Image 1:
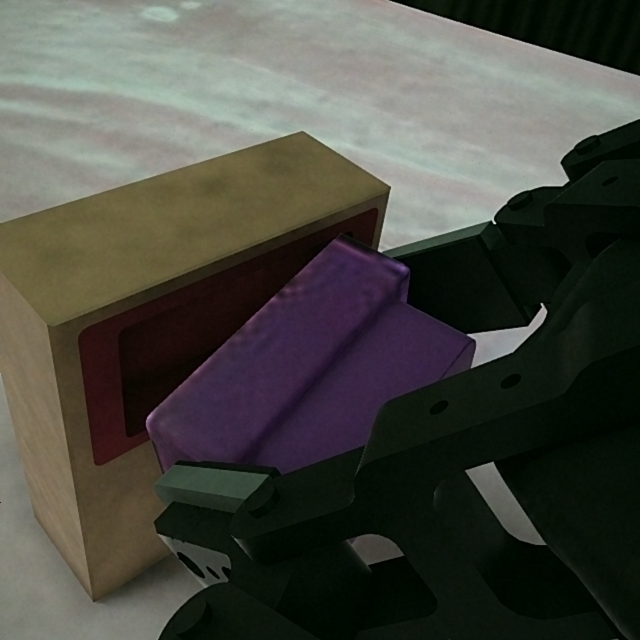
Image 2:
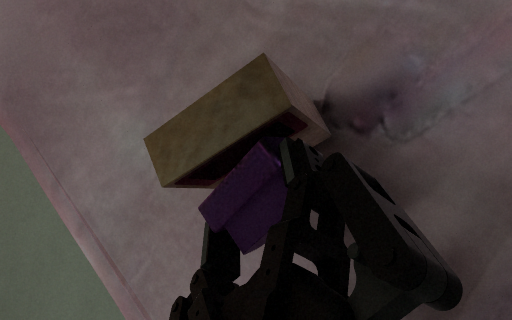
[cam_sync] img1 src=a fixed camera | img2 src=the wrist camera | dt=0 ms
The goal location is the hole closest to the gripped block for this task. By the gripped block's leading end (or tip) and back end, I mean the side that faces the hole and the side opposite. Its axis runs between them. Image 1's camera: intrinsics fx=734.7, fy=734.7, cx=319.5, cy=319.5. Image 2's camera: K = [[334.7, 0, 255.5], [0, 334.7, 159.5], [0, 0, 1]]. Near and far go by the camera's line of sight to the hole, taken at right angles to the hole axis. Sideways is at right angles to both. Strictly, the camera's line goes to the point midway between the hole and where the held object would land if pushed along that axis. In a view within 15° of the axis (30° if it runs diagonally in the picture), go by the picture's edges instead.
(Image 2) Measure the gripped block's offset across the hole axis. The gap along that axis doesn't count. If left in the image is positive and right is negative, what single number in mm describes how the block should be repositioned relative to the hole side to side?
-4.6 mm
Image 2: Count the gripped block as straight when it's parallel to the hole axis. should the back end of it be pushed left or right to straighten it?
left
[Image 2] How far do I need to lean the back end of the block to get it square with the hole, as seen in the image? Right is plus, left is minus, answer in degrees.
-11°
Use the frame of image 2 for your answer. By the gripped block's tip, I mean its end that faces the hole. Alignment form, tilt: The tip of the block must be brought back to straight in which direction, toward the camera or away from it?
The tip must be brought back 5° toward the camera.
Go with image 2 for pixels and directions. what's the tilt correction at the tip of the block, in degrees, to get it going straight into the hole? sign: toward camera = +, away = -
+5°
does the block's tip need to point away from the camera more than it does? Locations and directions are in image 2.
no
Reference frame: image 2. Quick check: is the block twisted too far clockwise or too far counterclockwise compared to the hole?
counterclockwise
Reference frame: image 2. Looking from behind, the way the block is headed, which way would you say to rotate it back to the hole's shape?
Clockwise.
